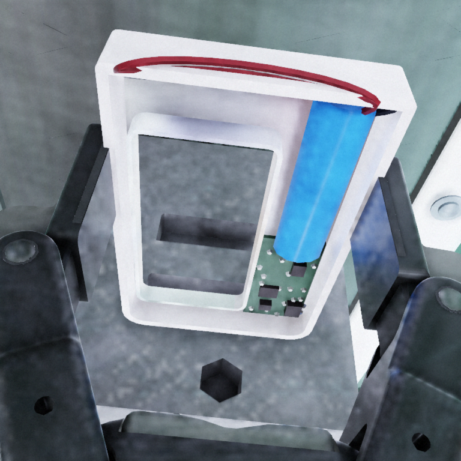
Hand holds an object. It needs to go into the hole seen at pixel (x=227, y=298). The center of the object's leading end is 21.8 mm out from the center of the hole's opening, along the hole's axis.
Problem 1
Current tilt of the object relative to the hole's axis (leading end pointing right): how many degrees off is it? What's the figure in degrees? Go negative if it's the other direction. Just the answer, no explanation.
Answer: 0
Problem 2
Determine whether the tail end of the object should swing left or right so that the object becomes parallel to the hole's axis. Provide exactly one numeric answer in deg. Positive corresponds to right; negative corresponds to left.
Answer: 0
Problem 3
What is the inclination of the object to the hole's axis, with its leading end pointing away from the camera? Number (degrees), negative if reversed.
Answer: -1
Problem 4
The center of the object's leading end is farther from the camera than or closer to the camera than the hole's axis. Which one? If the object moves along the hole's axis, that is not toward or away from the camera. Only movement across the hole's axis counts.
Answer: closer
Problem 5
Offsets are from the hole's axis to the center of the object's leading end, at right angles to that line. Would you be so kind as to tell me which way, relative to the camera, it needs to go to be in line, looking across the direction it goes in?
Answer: Away from the camera
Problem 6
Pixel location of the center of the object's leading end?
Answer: [217, 318]
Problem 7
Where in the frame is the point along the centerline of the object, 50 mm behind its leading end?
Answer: [233, 217]
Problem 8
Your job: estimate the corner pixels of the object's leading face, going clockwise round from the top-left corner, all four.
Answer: [138, 297], [297, 313], [298, 340], [132, 323]
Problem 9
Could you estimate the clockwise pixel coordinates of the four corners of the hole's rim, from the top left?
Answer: [148, 272], [308, 290], [310, 325], [141, 307]
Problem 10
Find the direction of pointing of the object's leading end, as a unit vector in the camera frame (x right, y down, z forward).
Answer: [-0.11, 0.68, 0.73]
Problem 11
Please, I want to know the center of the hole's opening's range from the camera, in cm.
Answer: 20.4 cm
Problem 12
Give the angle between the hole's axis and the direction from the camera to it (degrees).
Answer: 35°
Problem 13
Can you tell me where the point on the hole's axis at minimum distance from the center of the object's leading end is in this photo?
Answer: [233, 265]
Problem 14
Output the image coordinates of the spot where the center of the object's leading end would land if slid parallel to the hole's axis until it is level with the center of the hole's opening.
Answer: [212, 349]
